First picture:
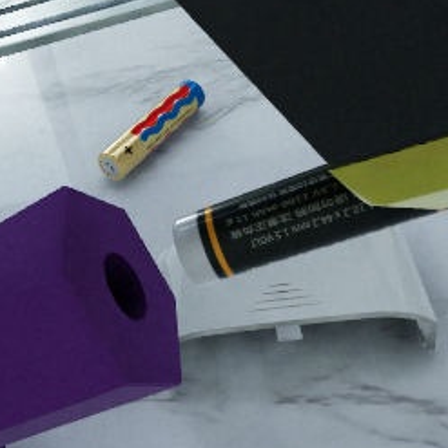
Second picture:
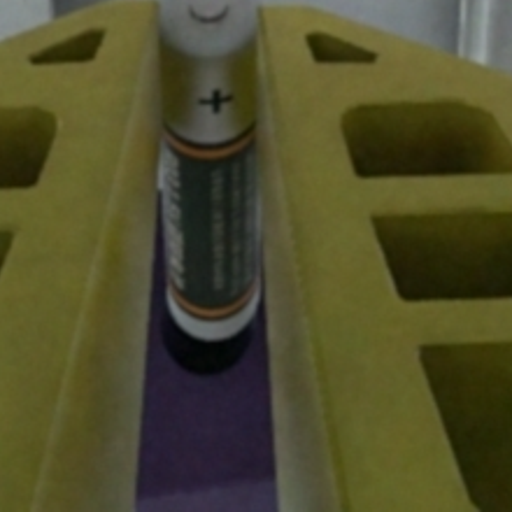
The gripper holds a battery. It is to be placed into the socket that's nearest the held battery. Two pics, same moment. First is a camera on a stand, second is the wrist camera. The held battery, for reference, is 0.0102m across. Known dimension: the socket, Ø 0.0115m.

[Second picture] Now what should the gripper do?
Swing the battery's rear end 8 deg towards the camera, pivoting on its leading end. Move the battery 0.8 mm left and 1.7 mm away from the camera. Then push it straight in.
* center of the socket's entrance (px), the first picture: [126, 286]
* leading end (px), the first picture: [183, 253]
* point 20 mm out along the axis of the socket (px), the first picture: [250, 230]
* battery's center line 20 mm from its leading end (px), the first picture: [333, 203]
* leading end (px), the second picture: [213, 292]
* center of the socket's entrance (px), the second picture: [207, 317]
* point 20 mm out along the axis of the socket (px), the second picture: [205, 236]
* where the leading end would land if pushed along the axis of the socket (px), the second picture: [214, 333]
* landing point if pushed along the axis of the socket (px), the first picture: [119, 283]
